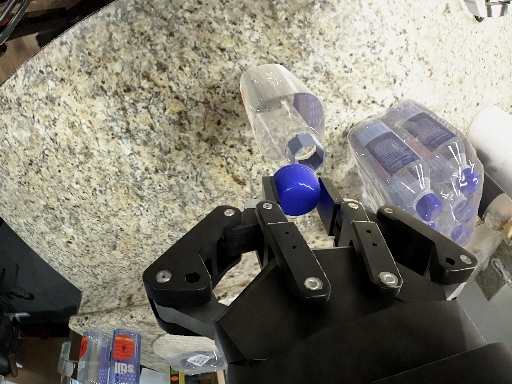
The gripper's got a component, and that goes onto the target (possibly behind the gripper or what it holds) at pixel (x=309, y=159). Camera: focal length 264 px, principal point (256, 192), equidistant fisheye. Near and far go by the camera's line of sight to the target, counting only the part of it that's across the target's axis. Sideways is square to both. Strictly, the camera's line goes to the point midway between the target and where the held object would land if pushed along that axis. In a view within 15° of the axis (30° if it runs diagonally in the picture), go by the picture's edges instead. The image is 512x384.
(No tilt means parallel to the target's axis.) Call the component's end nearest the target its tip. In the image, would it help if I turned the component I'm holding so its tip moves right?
No
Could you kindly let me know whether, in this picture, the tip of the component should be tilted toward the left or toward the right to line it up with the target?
The tip should be tilted toward the left.
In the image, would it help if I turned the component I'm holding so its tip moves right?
No
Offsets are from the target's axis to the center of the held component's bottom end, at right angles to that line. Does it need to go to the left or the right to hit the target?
right
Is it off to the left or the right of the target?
left
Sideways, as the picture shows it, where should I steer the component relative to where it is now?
Further right
